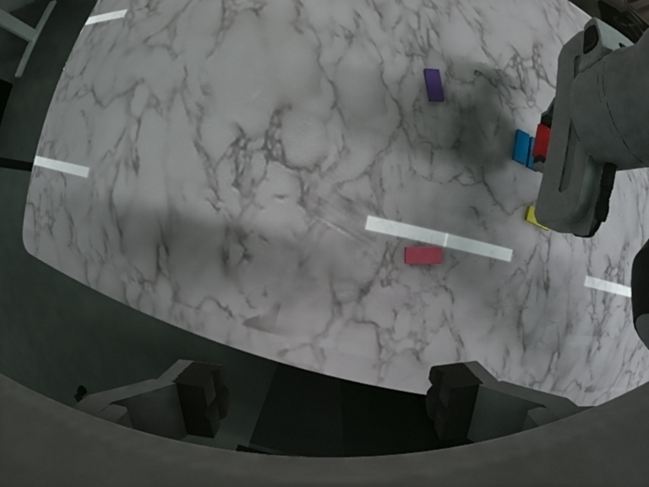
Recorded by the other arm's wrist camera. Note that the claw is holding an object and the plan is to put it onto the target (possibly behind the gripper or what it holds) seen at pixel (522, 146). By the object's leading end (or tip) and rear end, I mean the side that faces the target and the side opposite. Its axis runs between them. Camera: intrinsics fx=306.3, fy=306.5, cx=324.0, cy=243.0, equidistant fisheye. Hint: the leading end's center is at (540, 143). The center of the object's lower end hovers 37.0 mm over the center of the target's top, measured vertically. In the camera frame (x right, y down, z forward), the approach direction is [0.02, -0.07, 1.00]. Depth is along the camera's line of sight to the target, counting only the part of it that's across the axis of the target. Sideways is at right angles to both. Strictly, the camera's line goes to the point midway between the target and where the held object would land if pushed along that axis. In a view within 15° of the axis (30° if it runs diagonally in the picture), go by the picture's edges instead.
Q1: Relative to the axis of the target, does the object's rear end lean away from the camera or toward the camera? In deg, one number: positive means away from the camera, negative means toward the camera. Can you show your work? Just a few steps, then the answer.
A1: If it were straight, the object would be seen about 42° from end-on
It's seen about 40° from end-on
Its rear end leans 42 - 40 = 2° toward the camera, so its leading end points away from the camera
Answer: -2
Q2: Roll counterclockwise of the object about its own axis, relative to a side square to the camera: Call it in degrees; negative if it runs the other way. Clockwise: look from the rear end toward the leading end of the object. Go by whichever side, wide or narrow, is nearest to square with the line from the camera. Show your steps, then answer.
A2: Across its leading end, its midline runs from (536, 159) to (543, 127)
Square to the camera, that would run from (544, 161) to (535, 125)
So it's rolled about 35° clockwise
Answer: -35
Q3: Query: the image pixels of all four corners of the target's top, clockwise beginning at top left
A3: (518, 128), (530, 134), (526, 164), (514, 158)
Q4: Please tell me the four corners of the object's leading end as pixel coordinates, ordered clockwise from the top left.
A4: (537, 123), (549, 131), (542, 163), (530, 156)
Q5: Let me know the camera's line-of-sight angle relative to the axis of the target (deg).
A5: 39
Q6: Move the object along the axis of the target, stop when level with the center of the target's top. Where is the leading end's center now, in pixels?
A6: (523, 149)
